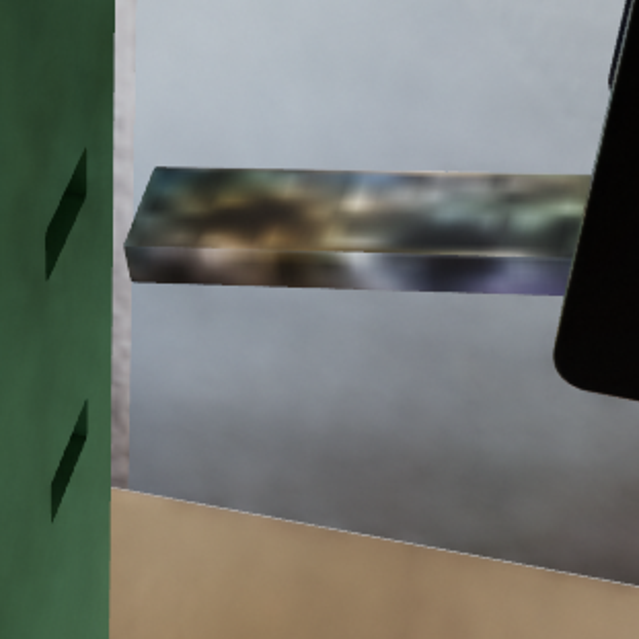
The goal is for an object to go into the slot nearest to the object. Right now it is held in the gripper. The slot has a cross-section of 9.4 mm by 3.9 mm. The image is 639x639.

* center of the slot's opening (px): (66, 213)
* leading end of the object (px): (142, 223)
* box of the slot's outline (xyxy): [45, 144, 86, 284]
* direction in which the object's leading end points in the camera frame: [-0.97, -0.08, 0.25]
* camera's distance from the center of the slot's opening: 13.9 cm
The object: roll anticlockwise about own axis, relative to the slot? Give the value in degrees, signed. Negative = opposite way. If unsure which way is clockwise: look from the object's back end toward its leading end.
+2
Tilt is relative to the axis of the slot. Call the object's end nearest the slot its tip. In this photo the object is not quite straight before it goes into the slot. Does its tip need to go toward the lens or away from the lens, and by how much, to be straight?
Toward the lens, 7°
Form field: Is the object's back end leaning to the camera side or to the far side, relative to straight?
The back end leans 7° to the camera side.
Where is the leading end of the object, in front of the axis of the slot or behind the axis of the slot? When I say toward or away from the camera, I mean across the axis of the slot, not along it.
behind
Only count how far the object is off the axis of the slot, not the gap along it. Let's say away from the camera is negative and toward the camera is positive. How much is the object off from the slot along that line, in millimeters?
-5.7 mm
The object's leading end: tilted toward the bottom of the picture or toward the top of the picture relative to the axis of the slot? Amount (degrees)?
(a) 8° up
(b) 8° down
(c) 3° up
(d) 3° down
b
